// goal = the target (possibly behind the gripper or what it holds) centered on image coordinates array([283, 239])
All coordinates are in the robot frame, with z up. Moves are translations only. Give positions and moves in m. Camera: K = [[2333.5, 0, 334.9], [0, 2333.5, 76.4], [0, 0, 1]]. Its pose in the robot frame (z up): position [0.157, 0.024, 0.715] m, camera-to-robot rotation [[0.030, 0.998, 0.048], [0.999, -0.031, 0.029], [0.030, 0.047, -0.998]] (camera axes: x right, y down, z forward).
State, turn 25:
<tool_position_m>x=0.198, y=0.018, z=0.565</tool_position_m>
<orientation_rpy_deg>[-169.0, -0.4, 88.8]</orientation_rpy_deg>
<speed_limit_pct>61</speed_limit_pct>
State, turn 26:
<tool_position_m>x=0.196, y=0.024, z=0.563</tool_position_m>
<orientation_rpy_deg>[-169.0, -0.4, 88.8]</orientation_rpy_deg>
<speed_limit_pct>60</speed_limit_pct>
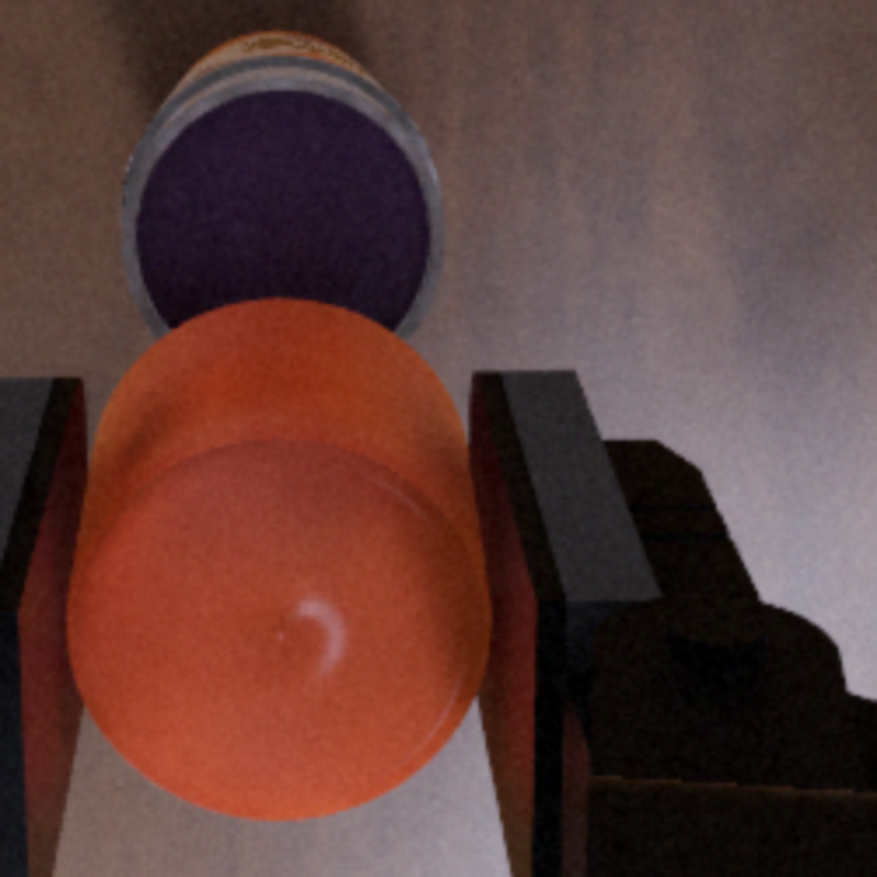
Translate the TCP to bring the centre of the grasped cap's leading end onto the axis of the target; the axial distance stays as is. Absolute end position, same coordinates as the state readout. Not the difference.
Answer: x=0.180, y=0.025, z=0.563

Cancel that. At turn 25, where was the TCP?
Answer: x=0.198, y=0.018, z=0.565
